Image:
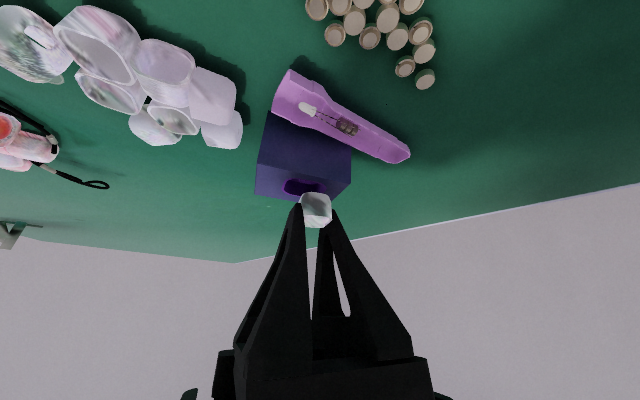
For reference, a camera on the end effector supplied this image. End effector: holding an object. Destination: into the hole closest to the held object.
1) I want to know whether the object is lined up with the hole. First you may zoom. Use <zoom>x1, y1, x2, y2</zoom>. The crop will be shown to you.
<zoom>270, 130, 390, 250</zoom>
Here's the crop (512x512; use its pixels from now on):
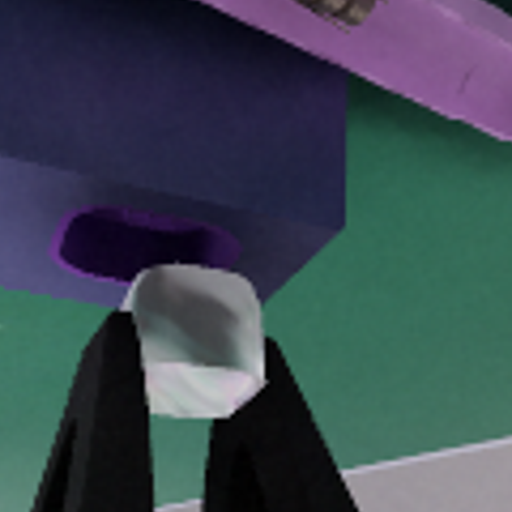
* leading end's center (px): [187, 288]
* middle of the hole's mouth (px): [143, 252]
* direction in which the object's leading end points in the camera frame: [-0.01, -0.88, 0.47]
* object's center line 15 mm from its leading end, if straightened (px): [178, 385]
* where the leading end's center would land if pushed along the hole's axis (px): [188, 274]
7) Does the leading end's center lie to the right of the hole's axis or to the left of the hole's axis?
right
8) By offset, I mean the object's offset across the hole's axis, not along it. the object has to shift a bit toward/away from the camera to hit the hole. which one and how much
toward, 6 mm
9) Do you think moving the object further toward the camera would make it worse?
No
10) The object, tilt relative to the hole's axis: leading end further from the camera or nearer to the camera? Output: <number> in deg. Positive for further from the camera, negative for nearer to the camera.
6
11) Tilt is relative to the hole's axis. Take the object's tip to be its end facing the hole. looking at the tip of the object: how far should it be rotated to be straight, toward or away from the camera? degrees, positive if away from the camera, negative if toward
-6°
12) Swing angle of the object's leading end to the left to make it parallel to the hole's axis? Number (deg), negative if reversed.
-4
